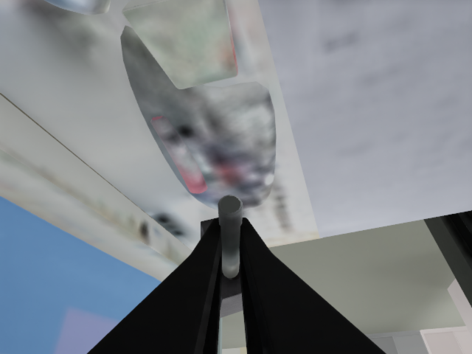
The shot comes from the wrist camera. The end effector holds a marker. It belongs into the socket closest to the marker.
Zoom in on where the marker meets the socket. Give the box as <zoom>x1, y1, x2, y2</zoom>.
<zoom>180, 210, 280, 310</zoom>
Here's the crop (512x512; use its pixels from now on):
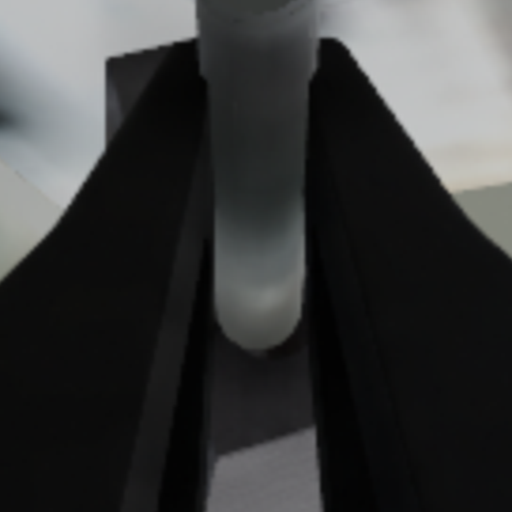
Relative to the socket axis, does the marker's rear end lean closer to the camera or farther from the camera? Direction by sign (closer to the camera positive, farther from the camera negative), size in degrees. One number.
+2
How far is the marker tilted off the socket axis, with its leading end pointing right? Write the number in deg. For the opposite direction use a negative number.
+5
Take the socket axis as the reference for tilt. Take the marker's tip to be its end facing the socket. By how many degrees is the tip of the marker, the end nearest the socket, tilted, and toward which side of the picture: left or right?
5° to the right
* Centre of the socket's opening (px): [272, 310]
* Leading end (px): [258, 309]
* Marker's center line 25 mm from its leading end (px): [258, 211]
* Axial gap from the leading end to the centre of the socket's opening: 1 mm
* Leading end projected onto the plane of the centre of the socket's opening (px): [257, 311]
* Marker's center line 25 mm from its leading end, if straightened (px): [281, 209]
